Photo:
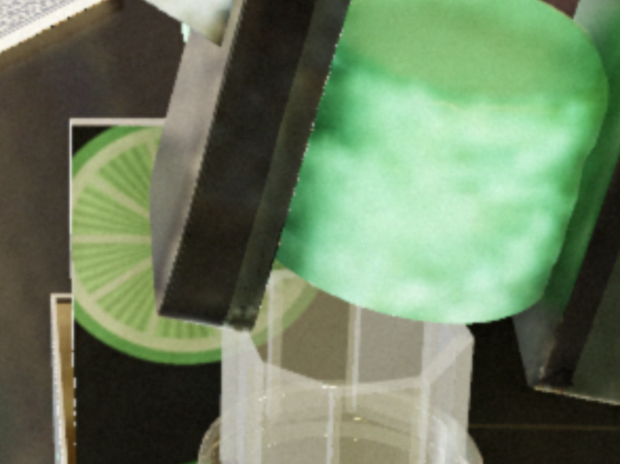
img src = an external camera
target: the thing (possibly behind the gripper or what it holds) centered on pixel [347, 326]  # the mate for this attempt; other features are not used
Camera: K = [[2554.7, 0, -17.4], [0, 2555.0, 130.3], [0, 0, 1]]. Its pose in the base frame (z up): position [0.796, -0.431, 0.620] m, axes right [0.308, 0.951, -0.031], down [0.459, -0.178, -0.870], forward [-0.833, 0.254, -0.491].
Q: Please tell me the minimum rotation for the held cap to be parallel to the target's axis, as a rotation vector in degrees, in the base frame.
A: [11, -3, 0]
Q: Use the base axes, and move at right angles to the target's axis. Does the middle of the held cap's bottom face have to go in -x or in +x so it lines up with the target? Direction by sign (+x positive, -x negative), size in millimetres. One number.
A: -3
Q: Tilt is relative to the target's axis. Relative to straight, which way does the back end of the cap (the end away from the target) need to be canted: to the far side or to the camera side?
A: Camera side
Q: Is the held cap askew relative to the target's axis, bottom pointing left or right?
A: left
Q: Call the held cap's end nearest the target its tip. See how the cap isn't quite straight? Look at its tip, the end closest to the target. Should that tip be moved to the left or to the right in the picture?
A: Right
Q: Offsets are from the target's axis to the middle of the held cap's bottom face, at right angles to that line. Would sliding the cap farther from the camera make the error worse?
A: No
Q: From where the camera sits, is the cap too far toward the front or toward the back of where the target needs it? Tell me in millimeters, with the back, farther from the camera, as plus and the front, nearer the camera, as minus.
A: -1 mm
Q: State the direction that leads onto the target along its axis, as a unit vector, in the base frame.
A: [0.00, 0.00, -1.00]
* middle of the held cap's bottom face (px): [395, 235]
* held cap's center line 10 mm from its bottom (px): [427, 127]
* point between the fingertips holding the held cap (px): [377, 296]
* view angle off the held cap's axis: 61 degrees
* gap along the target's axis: 10 mm
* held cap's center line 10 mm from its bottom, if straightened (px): [401, 125]
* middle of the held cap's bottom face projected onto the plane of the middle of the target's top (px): [389, 337]
